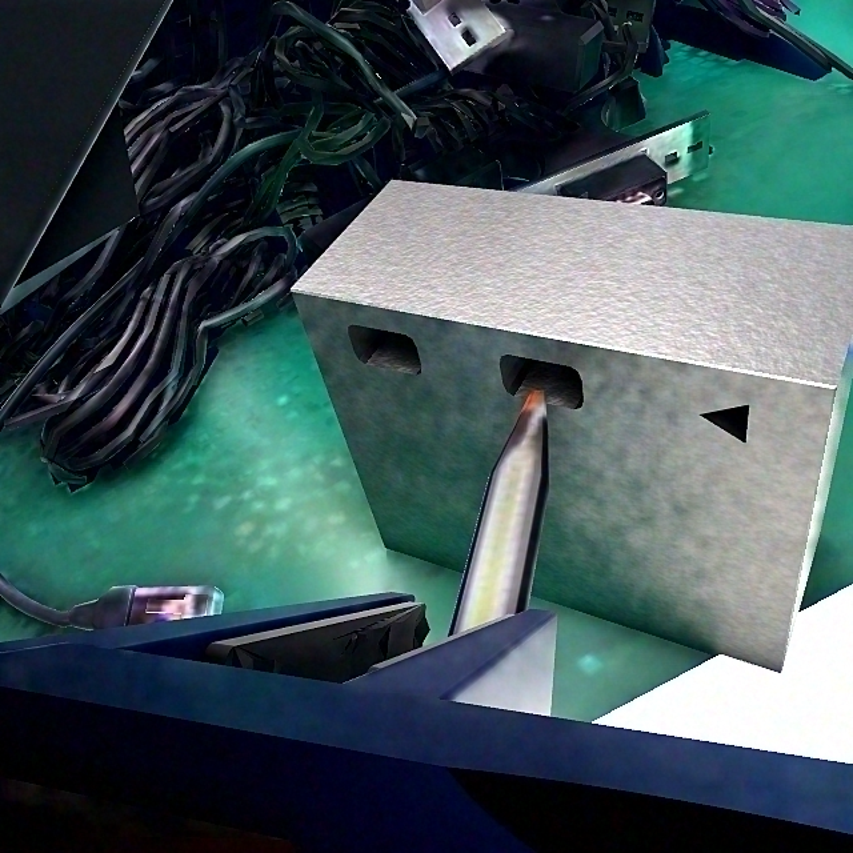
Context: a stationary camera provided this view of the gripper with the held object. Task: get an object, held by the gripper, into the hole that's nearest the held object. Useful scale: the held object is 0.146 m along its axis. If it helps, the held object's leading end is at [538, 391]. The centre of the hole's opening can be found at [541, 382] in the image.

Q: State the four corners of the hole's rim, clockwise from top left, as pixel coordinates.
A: [497, 352], [580, 368], [584, 411], [504, 394]

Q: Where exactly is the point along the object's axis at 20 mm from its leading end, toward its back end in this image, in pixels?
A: [519, 479]

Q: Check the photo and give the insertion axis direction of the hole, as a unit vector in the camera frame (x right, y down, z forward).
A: [0.46, -0.68, 0.56]

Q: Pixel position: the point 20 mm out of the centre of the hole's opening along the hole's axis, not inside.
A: [494, 461]

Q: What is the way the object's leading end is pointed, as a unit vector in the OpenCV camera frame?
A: [0.24, -0.74, 0.63]

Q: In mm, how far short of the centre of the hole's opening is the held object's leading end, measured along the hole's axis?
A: 2.3 mm

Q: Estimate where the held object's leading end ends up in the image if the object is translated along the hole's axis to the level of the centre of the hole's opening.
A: [543, 383]

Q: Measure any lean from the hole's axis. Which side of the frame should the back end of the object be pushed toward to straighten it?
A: Left

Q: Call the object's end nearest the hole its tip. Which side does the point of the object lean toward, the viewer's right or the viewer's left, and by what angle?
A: The viewer's left, 13°

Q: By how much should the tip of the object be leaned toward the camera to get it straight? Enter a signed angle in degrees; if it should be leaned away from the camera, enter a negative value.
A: 5°

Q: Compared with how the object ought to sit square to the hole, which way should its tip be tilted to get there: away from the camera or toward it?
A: Toward it
